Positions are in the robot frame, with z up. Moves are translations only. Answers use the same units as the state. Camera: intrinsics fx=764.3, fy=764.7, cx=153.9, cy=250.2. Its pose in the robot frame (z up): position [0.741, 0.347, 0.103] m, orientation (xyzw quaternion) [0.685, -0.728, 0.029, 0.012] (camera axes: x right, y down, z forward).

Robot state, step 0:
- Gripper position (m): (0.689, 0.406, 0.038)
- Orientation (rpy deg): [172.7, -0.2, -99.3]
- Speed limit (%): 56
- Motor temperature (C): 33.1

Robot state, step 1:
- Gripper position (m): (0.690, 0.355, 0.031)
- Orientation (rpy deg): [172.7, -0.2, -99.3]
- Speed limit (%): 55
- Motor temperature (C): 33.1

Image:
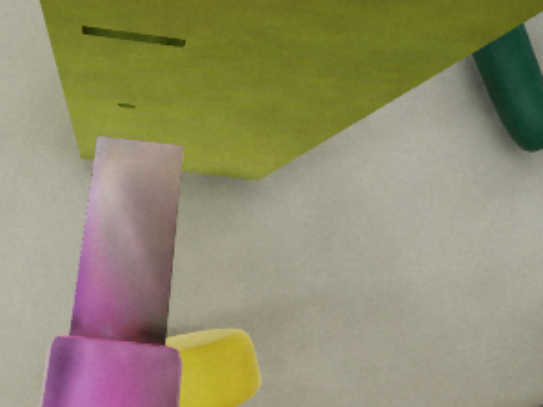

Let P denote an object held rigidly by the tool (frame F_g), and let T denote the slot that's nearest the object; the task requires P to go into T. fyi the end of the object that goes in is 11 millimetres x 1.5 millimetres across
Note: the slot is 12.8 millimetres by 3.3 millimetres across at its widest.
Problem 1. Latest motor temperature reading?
33.1 C

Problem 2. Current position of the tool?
(0.690, 0.355, 0.031)

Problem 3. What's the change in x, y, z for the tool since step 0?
(0.001, -0.051, -0.007)
